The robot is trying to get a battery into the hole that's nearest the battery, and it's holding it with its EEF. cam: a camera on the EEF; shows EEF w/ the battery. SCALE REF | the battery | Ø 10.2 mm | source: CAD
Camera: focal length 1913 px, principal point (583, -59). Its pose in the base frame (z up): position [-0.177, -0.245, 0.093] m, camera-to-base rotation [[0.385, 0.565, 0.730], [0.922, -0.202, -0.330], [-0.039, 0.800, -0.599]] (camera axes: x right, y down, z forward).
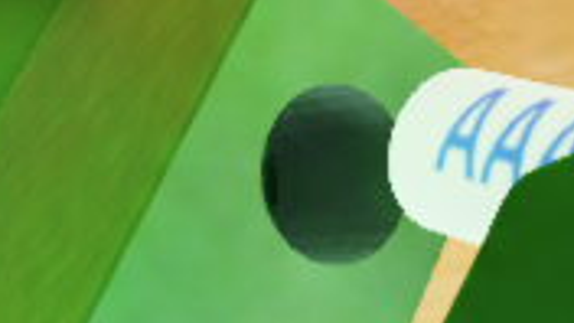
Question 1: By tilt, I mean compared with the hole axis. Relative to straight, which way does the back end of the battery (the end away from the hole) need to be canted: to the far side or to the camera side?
Far side
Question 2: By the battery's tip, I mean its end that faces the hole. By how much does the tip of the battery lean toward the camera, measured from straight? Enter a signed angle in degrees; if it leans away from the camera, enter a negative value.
-3°
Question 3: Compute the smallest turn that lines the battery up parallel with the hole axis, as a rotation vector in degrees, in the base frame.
[-12, -5, 3]
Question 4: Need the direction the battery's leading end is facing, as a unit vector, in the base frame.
[0.25, -0.83, -0.49]
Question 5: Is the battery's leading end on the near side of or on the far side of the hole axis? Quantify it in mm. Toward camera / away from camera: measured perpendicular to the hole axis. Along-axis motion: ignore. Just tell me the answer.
4.2 mm to the near side
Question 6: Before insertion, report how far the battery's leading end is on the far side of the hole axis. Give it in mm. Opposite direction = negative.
-4.2
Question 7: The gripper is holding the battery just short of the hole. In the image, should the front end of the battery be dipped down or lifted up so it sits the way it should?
down
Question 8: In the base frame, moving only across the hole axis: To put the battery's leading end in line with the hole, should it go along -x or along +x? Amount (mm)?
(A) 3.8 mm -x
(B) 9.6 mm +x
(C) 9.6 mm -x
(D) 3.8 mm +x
D
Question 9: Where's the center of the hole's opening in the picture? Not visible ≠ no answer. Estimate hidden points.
(337, 174)
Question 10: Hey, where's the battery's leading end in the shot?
(452, 148)
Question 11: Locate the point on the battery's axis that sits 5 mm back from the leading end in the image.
(501, 162)
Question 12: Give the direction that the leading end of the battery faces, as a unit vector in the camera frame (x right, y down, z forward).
[-0.65, -0.08, 0.76]
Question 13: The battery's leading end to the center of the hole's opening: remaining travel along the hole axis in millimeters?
17.8 mm
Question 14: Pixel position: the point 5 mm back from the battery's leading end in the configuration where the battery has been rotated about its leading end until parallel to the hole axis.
(505, 143)
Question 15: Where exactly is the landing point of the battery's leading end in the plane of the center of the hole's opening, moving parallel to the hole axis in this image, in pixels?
(286, 165)
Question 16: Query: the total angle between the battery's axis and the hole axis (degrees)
13
